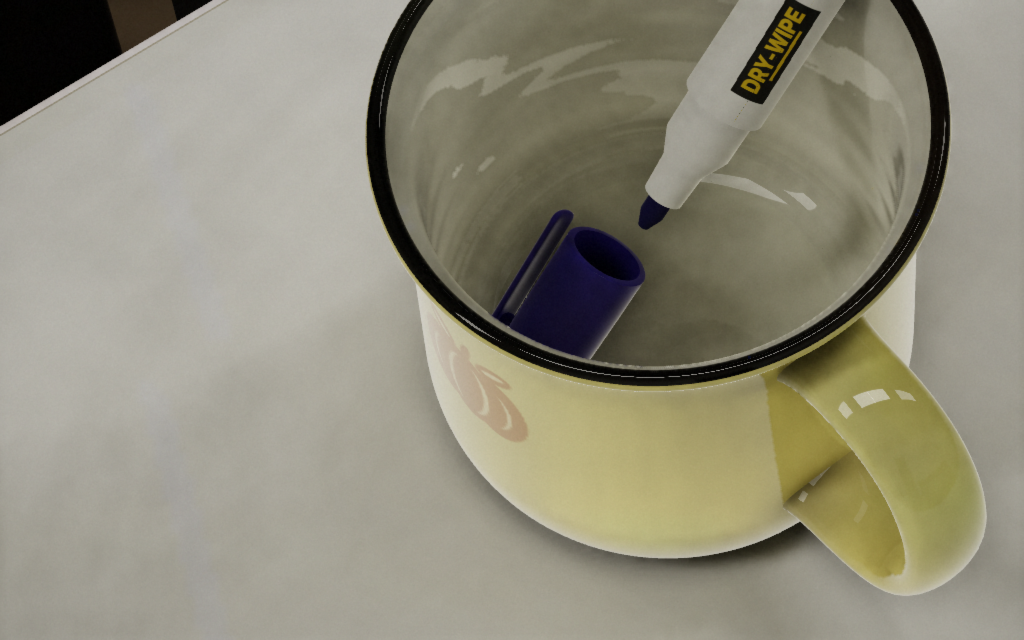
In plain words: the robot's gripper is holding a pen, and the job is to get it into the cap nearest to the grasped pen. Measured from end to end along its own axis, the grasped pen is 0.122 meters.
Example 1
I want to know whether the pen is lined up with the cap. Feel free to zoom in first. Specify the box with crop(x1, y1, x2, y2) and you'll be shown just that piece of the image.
crop(500, 90, 730, 320)
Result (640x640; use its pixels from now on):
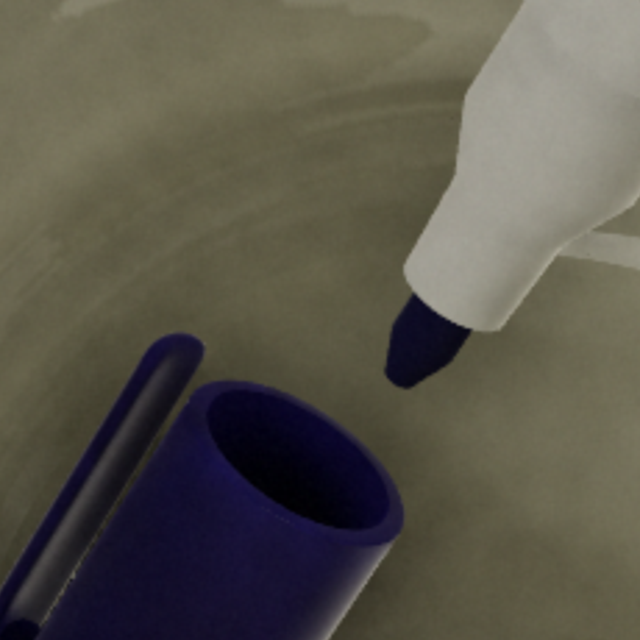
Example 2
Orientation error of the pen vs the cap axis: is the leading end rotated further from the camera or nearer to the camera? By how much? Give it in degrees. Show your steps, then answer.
Leading end at [394, 384]
20 mm back along its center line: [555, 140]
If it were straight, that would be at [555, 142]
The difference has a component of 0.9 px further from the camera
At about 6.75 px/mm, that's 0.9 / 6.75 = 0.1 mm
Its tail end leans asin(0.1 / 20) = 0° that way
Answer: 0°
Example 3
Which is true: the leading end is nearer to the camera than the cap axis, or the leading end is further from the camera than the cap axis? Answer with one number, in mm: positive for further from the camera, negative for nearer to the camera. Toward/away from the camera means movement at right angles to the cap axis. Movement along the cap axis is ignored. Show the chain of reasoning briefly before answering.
Leading end at [394, 384], cap at [298, 460]
Gap along the axis ≈ 7.6 mm
Pushed straight in, it lands at [334, 474]
Its miss has a component of 7.9 px further from the camera
Scale that way ≈ 7.17 px/mm
Offset = 7.9 / 7.17 = 1.1 mm
Answer: +1.1
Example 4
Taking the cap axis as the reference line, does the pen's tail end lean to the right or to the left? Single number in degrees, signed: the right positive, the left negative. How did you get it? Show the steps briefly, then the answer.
Leading end at [394, 384]
20 mm back along its center line: [555, 140]
If it were straight, that would be at [555, 142]
The difference has a component of 1.0 px to the left
At about 16.21 px/mm, that's 1.0 / 16.21 = 0.1 mm
Its tail end leans asin(0.1 / 20) = 0° that way
Answer: 0
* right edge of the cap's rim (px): [386, 518]
